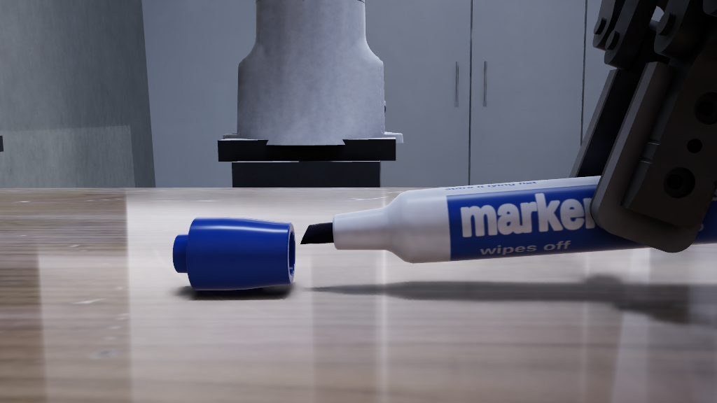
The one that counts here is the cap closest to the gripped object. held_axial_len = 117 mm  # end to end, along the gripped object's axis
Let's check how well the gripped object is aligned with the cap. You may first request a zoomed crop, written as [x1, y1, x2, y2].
[270, 160, 420, 310]
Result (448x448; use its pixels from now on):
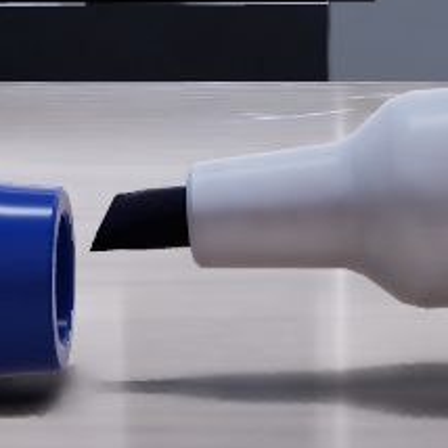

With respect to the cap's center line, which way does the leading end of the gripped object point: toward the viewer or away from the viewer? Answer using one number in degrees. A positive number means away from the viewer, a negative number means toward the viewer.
+2

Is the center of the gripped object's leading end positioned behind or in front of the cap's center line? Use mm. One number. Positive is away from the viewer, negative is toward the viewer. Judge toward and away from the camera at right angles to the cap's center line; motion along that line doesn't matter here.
+1.1

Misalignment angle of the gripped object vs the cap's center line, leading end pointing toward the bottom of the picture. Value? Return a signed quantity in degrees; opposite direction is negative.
+4

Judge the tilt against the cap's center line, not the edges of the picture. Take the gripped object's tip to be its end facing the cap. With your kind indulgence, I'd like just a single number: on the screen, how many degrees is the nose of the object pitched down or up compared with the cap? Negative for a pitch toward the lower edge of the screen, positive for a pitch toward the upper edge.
-4°
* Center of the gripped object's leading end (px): (89, 233)
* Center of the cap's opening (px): (64, 279)
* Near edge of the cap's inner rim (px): (55, 279)
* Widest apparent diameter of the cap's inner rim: 129 px
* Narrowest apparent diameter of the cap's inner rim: 17 px
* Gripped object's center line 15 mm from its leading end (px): (269, 220)
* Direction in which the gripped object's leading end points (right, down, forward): [-1.00, 0.07, 0.07]
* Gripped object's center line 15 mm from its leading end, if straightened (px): (270, 233)
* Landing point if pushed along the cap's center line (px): (66, 233)
